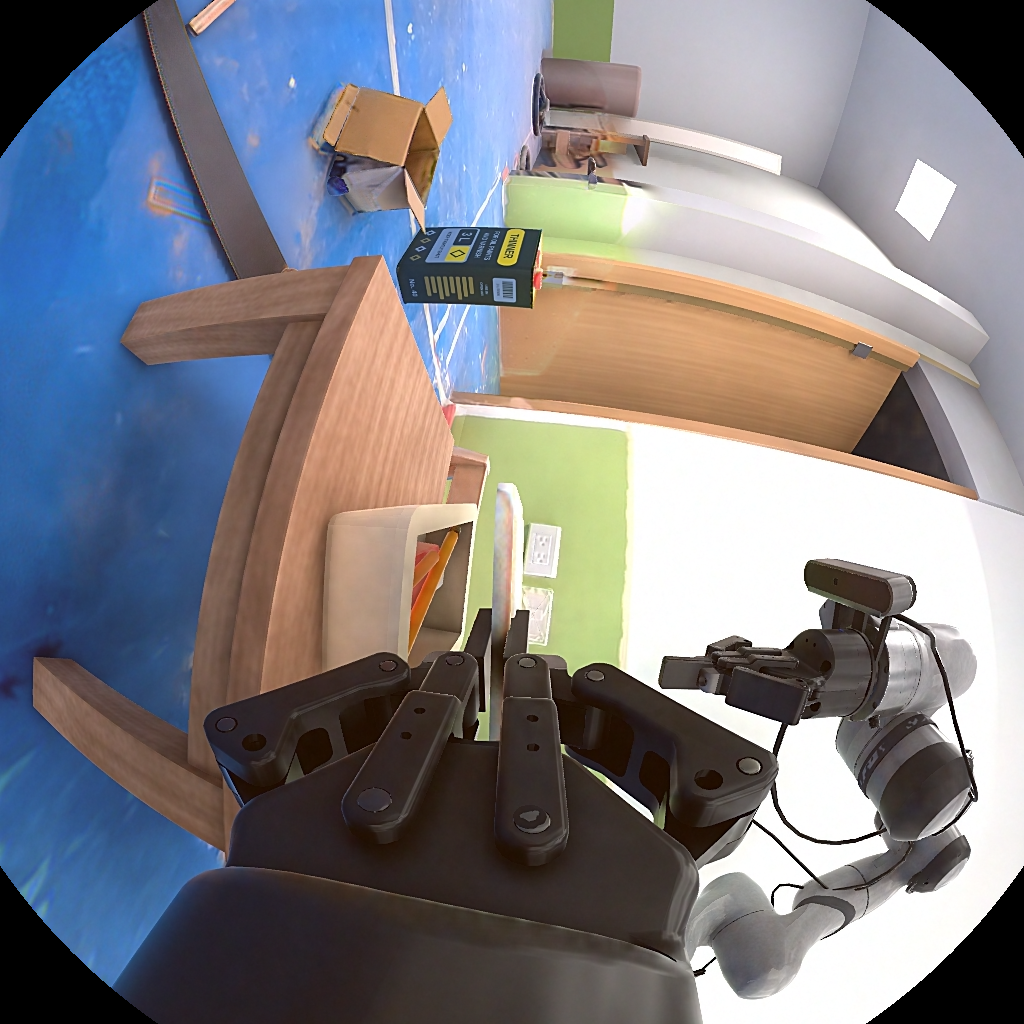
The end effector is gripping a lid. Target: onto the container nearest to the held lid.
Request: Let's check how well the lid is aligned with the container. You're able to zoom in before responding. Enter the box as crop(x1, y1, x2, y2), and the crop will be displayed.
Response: crop(40, 370, 610, 940)
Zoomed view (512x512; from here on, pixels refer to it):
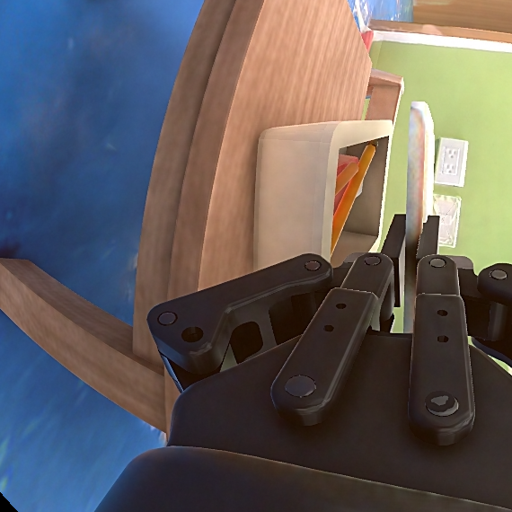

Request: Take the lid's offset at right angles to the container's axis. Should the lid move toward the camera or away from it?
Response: away

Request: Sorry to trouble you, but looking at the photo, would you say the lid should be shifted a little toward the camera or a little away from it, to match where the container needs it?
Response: away

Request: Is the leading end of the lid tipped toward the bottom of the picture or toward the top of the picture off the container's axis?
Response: Down

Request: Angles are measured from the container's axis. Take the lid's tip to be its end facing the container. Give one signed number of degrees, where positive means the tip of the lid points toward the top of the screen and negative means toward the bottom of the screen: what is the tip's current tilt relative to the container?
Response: -6

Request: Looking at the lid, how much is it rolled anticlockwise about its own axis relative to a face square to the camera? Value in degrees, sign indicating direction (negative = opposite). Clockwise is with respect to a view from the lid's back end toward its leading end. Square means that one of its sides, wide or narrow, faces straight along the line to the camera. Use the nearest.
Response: 11

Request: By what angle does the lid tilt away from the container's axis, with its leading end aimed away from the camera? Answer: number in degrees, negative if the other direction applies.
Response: -1

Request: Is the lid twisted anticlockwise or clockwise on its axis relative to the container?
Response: Clockwise

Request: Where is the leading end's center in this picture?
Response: [418, 214]

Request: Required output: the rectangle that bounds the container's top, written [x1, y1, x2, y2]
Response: [317, 119, 394, 349]

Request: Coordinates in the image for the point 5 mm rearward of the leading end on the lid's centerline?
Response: [426, 215]

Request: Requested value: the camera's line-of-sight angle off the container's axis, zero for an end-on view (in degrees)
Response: 78 degrees

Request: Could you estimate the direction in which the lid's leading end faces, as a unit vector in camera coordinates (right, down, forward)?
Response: [-1.00, -0.03, 0.04]

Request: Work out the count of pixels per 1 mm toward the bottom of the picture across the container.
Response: 1.5

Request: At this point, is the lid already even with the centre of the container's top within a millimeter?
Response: No

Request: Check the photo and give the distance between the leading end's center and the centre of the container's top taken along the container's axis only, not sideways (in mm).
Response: 36.9 mm

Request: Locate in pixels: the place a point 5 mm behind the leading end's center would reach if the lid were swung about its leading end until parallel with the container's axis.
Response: [426, 215]

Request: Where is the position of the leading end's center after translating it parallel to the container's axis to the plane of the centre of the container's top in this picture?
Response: [357, 205]

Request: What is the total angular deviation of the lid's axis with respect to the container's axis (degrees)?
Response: 6 degrees
